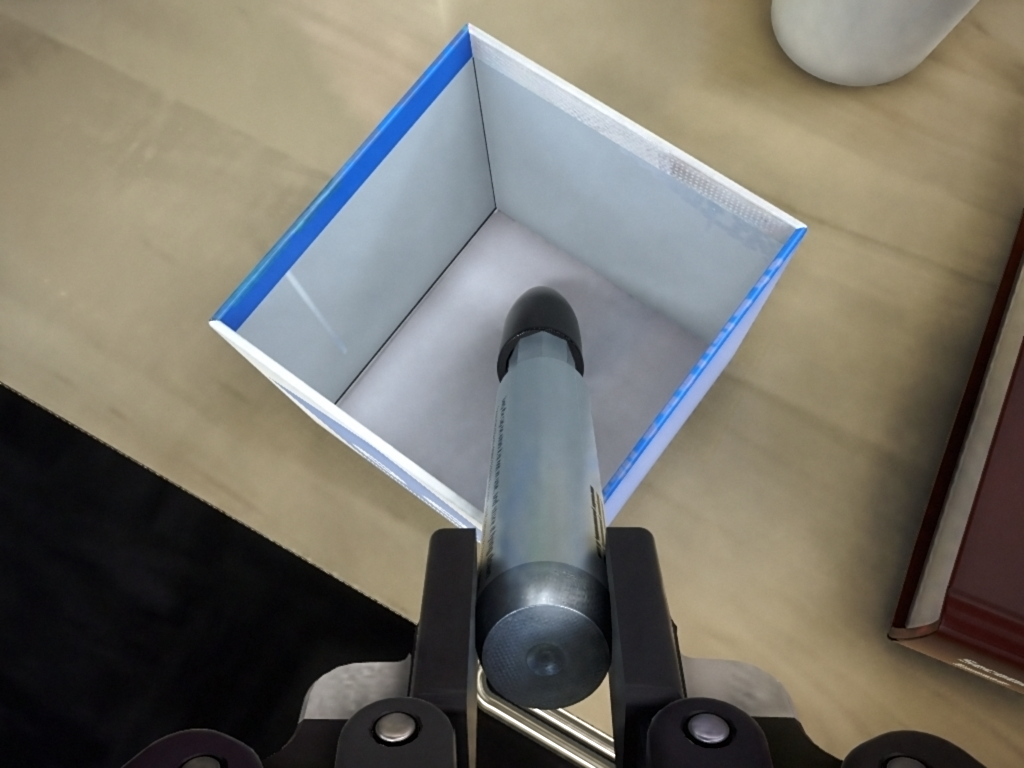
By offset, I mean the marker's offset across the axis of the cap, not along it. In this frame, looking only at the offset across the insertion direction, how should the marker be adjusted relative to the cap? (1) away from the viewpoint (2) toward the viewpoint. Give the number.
1
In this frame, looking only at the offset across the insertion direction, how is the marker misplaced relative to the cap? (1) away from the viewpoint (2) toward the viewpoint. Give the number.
2
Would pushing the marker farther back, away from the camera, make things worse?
No
